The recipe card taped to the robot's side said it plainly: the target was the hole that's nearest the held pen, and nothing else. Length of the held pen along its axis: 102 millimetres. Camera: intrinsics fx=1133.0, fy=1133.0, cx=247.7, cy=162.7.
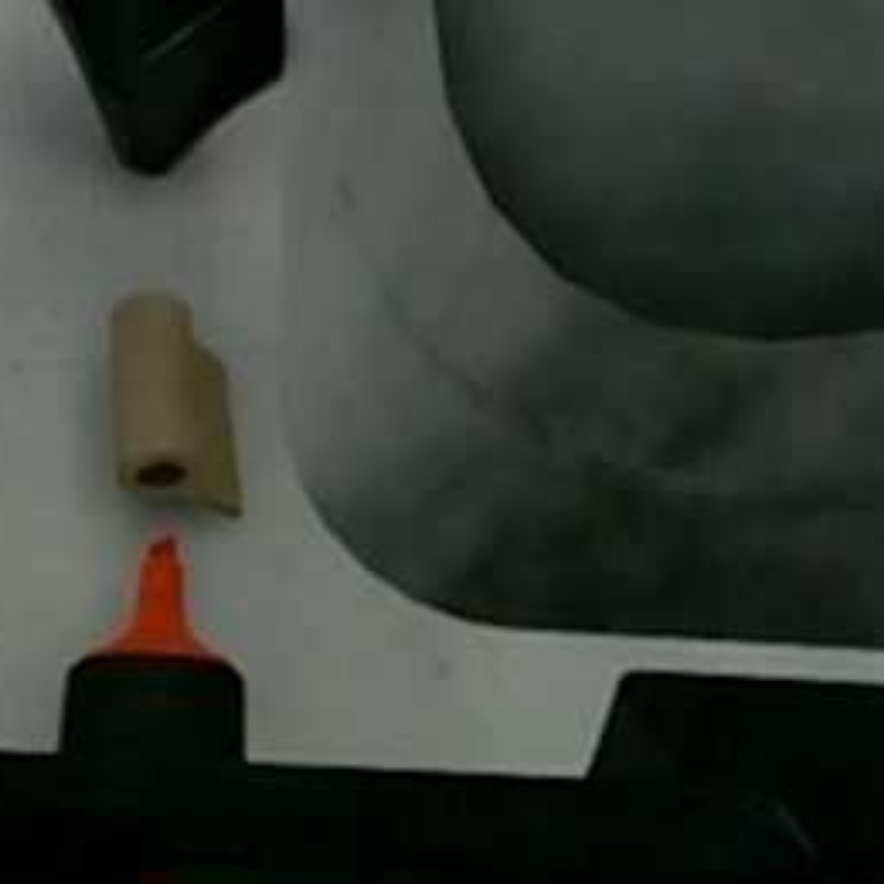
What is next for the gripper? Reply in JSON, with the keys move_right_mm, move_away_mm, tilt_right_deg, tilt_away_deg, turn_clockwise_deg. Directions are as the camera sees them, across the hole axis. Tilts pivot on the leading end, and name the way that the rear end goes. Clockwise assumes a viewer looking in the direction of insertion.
{"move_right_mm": 0.1, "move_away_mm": -1.7, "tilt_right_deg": 6, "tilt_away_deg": 14, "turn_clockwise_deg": 0}
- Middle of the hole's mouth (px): [160, 475]
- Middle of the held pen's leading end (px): [164, 537]
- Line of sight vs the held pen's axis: 51 degrees
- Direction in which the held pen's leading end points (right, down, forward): [-0.02, -0.53, 0.85]
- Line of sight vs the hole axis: 61 degrees
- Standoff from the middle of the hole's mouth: 10.9 mm
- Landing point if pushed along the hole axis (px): [160, 480]
